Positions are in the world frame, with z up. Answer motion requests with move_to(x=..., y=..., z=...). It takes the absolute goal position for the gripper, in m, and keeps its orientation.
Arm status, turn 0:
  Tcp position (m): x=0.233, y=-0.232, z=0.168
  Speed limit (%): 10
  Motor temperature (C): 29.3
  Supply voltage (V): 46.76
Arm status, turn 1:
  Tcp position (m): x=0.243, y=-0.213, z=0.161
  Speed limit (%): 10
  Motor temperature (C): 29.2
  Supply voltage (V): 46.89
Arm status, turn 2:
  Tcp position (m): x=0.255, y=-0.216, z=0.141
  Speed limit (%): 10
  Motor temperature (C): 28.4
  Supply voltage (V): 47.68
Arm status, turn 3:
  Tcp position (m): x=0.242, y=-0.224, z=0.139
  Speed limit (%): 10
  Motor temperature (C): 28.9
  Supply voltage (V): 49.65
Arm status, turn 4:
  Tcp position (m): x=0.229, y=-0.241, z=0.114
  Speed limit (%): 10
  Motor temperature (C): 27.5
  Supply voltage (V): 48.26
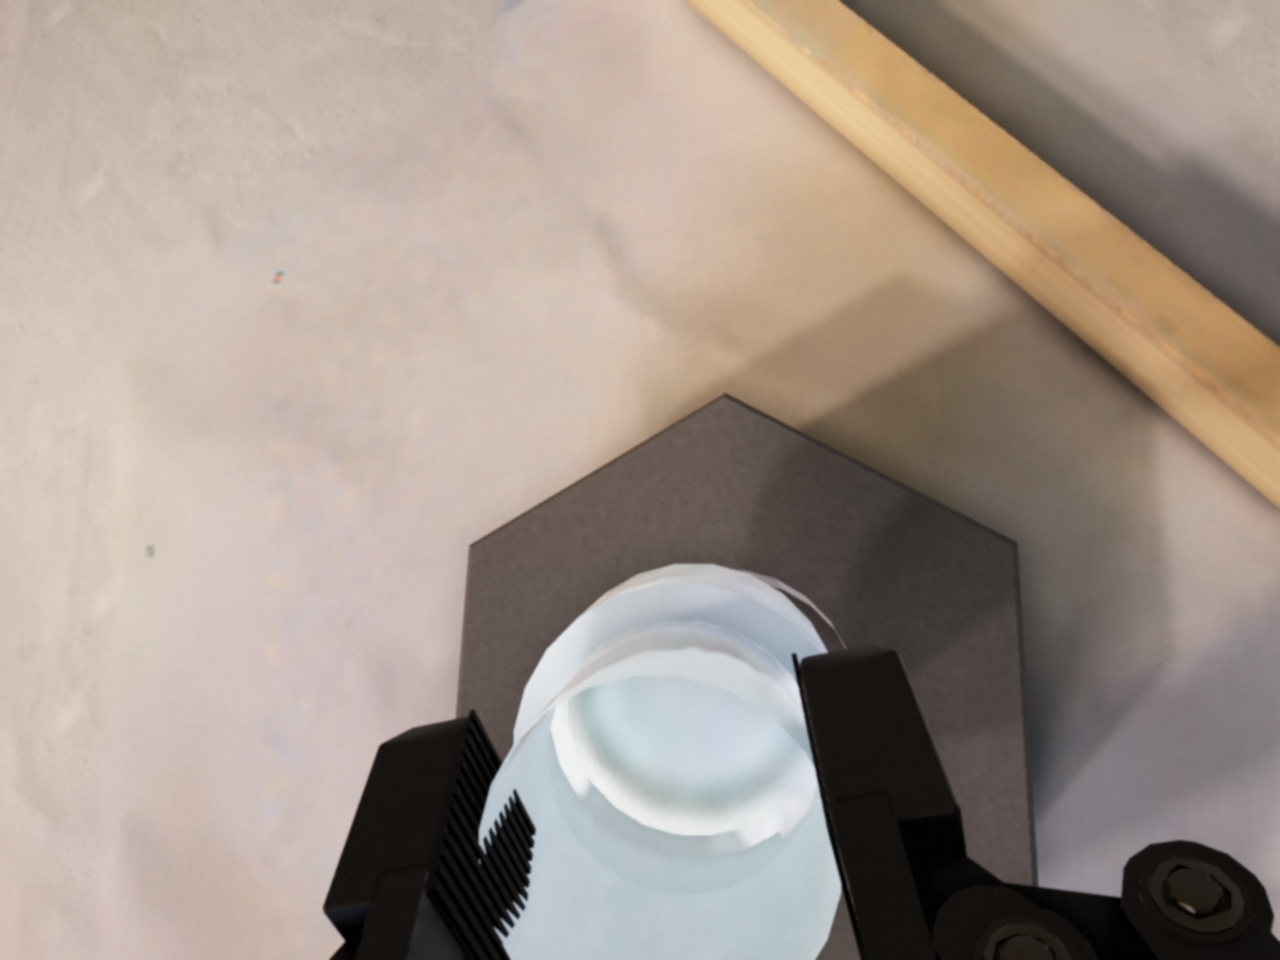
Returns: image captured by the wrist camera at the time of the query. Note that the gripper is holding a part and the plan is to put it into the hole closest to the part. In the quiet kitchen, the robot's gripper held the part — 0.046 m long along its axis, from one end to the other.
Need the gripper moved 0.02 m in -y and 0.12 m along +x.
move_to(x=0.349, y=-0.261, z=0.114)
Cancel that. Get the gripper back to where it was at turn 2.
move_to(x=0.255, y=-0.216, z=0.141)
